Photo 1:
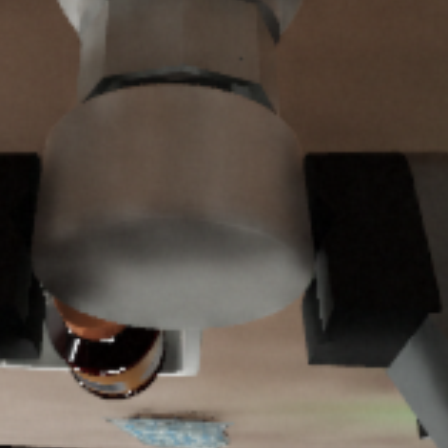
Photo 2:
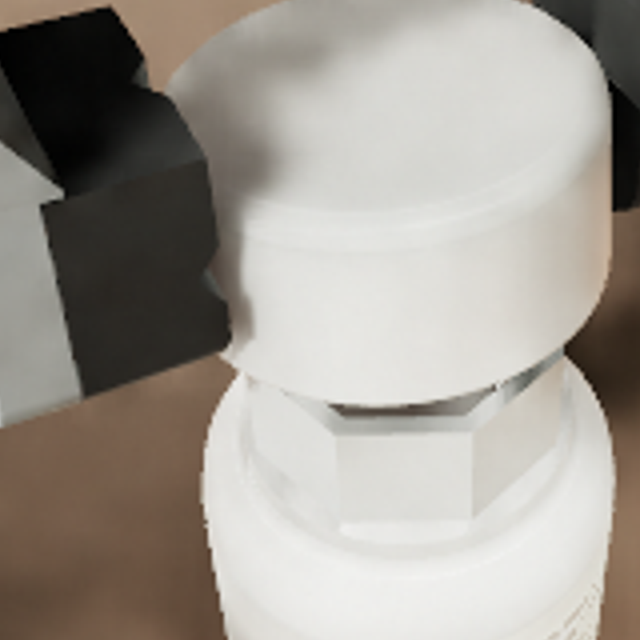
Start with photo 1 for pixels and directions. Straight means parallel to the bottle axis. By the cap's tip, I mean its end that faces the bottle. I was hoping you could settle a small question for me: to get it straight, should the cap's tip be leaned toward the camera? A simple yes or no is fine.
Yes
